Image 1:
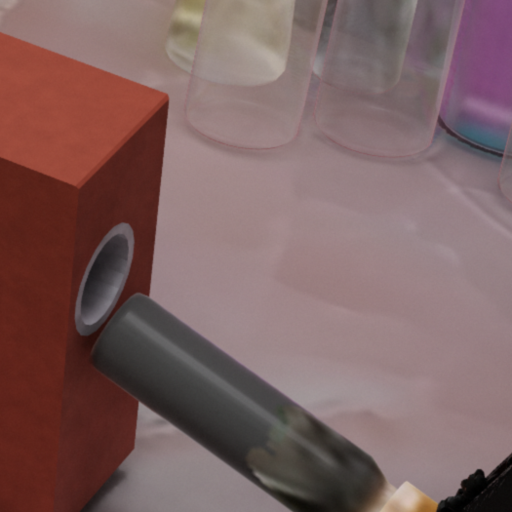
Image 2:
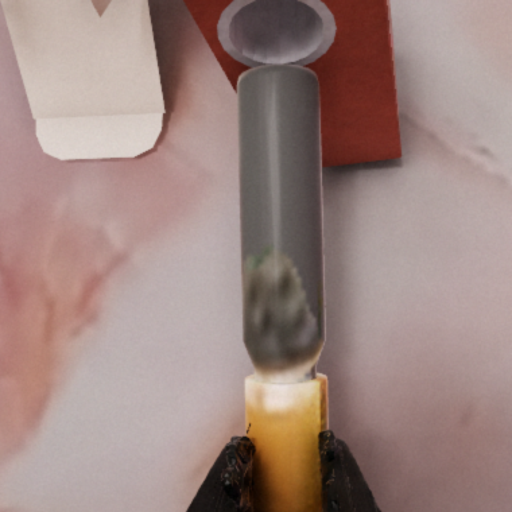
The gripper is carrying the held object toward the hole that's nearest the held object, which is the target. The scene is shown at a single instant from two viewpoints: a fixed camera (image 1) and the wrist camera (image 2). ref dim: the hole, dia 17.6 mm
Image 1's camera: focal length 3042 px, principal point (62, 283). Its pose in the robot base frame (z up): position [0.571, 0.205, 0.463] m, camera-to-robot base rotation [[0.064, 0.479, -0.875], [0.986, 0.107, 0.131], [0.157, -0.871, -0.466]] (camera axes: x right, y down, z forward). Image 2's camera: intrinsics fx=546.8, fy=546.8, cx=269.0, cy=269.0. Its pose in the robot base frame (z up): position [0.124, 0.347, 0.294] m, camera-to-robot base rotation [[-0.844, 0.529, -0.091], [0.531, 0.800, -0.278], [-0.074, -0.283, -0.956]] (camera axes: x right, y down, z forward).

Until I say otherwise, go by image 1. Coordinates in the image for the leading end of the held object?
(114, 327)

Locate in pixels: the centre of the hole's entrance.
(104, 279)

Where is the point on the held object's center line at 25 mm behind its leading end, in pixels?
(224, 407)

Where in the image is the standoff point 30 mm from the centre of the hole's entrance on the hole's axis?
(252, 338)

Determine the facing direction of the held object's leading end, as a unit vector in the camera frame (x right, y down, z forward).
[-0.79, -0.57, 0.21]

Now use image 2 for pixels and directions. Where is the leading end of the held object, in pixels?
(277, 78)

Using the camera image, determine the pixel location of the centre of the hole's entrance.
(276, 33)

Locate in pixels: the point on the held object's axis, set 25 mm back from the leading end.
(280, 204)

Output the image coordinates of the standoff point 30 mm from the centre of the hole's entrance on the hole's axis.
(276, 181)

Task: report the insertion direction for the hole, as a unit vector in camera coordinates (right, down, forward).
[0.00, -0.96, 0.28]

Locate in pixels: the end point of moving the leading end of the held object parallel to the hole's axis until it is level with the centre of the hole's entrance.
(277, 62)

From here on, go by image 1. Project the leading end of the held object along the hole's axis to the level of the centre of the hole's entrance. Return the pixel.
(96, 320)

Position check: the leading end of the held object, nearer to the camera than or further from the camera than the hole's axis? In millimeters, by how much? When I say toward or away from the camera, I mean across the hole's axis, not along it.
4.0 mm further

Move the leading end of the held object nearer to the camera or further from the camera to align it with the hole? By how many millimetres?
4.0 mm nearer

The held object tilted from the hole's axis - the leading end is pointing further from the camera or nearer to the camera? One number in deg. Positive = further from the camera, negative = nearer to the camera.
-8

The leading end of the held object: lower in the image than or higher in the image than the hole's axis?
lower

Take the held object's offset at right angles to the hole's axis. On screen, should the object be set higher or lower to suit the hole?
higher

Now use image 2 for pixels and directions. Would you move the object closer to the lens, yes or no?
Yes

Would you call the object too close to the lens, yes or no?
No
